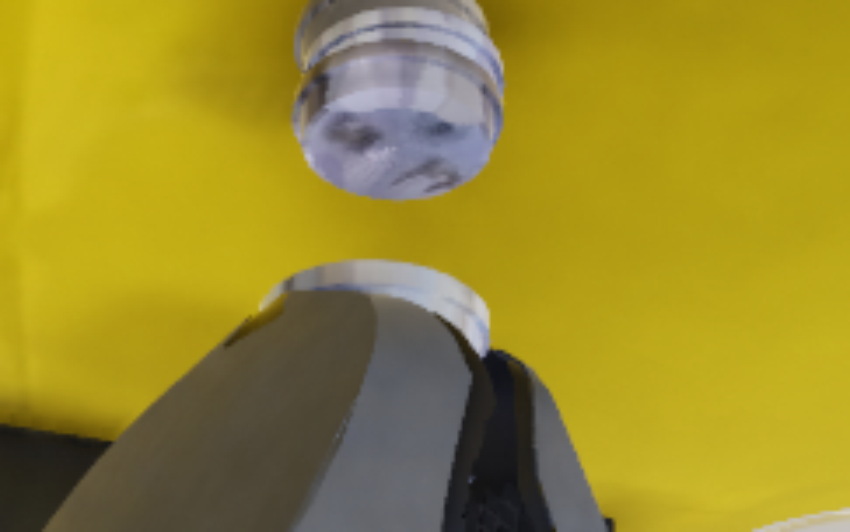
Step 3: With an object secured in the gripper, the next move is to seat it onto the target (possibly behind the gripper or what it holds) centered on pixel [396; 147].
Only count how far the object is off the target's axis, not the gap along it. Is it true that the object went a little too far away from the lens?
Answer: Yes

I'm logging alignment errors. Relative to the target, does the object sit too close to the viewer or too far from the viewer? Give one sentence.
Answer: It sits too far from the viewer.

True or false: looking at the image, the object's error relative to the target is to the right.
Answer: False
